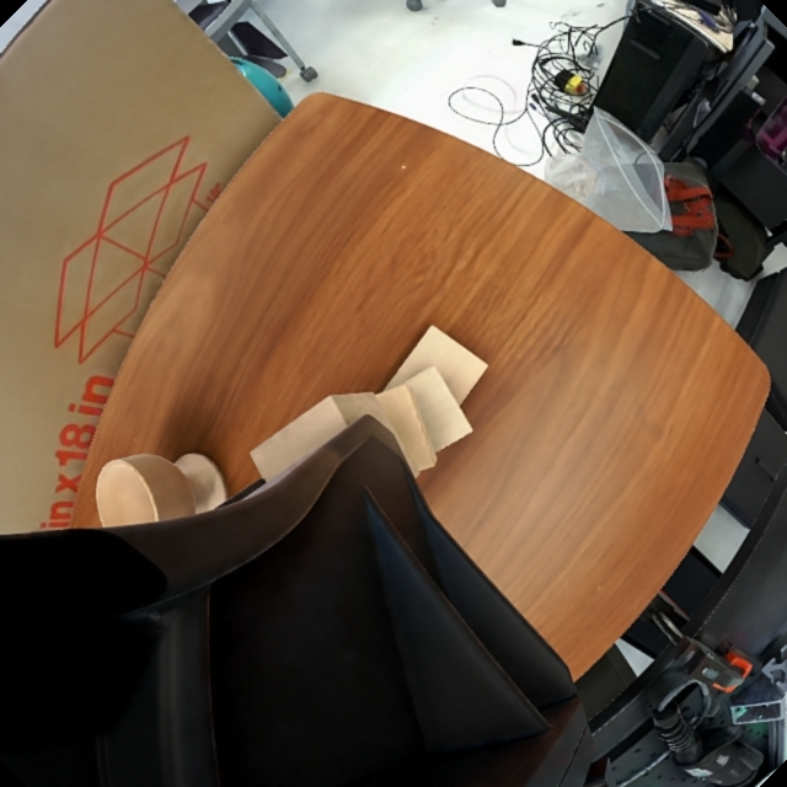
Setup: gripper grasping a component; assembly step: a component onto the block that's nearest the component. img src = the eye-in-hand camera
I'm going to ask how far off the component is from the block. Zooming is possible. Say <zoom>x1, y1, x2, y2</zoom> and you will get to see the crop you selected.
<zoom>240, 290, 510, 560</zoom>
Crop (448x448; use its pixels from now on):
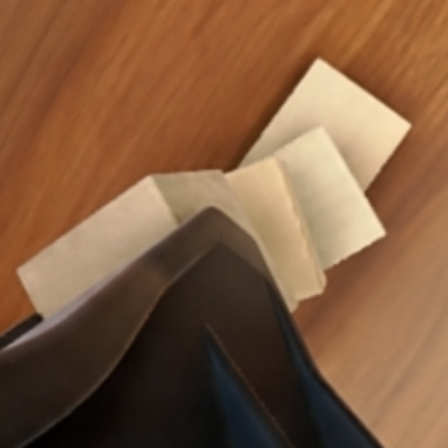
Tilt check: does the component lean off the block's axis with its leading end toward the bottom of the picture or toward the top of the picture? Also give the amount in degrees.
4° up
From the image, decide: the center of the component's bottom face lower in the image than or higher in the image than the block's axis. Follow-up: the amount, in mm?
4.6 mm lower
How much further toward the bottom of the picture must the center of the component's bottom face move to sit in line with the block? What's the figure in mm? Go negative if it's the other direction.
-4.6
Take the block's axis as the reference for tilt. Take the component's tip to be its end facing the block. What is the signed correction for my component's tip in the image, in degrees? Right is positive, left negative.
-8°
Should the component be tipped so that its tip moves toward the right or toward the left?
Its tip should move toward the left.
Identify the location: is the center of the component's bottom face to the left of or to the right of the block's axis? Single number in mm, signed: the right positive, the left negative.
-5.4
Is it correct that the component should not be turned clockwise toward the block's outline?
No
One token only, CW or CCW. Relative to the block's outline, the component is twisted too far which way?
CCW
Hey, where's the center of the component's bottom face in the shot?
(196, 274)
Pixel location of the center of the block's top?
(233, 247)
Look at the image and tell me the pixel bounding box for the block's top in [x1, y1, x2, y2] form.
[146, 153, 325, 335]
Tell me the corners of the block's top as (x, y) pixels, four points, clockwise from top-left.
(146, 201), (276, 153), (325, 293), (192, 335)
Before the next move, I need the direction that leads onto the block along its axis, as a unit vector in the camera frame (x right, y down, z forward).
[0.16, 0.03, 0.99]
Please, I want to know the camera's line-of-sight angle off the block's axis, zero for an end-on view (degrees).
12
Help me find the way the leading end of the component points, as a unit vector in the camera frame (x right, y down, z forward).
[0.30, -0.04, 0.95]
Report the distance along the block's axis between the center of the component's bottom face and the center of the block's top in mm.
Hard to tell from nearly end-on: roughly 4 to 17 mm. A look from the side would help.
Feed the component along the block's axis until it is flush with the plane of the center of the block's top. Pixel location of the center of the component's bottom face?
(207, 269)
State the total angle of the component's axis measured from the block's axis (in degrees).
9
